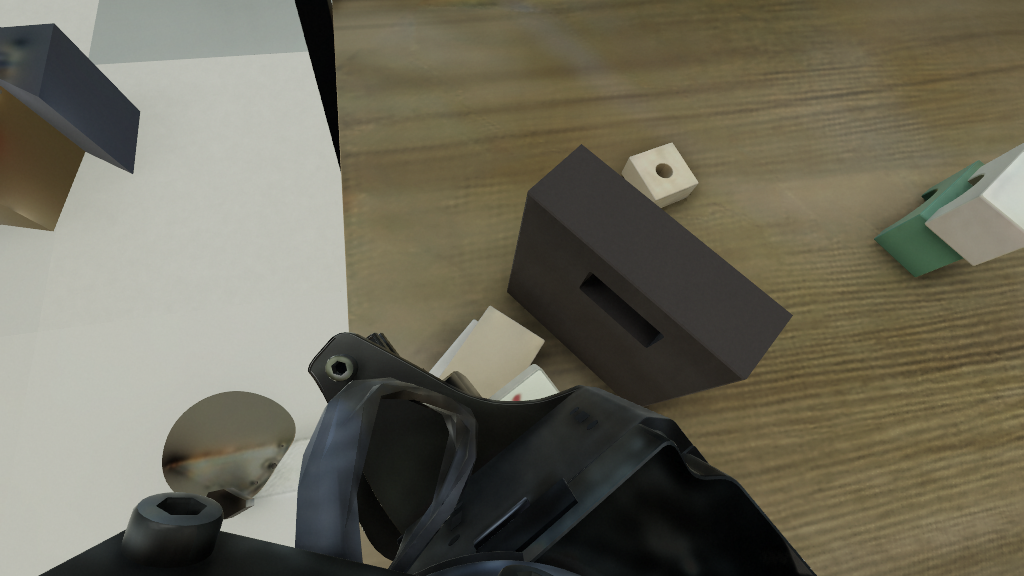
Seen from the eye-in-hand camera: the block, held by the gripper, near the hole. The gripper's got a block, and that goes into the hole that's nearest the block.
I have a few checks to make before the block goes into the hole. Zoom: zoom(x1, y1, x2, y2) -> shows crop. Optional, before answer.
zoom(450, 230, 730, 510)
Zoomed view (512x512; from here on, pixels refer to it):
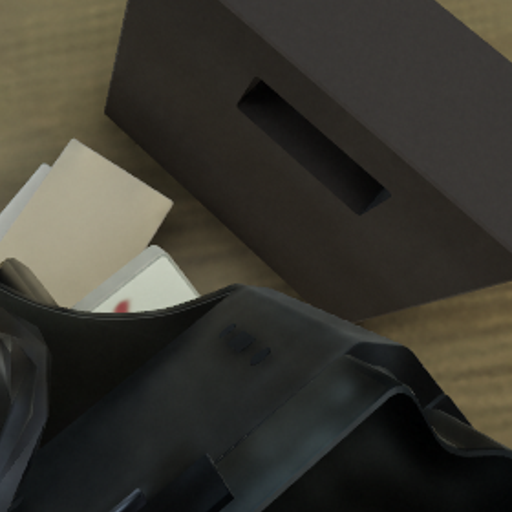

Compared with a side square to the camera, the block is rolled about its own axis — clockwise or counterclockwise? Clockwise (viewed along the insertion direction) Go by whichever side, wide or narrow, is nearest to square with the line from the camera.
clockwise

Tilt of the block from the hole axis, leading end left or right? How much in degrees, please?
7.0° right

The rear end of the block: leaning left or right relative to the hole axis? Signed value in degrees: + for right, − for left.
-7.0

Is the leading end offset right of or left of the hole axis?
right

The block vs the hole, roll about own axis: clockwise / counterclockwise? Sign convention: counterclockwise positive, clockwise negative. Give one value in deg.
-11.0

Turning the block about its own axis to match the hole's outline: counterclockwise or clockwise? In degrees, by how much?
11.0° counterclockwise

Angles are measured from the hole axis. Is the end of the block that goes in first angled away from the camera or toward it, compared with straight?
toward

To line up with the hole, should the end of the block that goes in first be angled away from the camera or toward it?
away

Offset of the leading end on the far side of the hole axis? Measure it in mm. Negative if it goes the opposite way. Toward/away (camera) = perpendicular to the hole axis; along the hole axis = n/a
4.7

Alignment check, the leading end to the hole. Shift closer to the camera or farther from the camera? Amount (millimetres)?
4.7 mm closer
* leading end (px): (211, 308)
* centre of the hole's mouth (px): (309, 147)
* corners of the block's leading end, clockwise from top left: (154, 241), (164, 248), (275, 383), (253, 362)
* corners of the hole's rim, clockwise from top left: (255, 74), (393, 195), (358, 216), (235, 106)
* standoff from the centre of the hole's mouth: 34.4 mm
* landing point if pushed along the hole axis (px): (327, 177)
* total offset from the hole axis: 7.8 mm
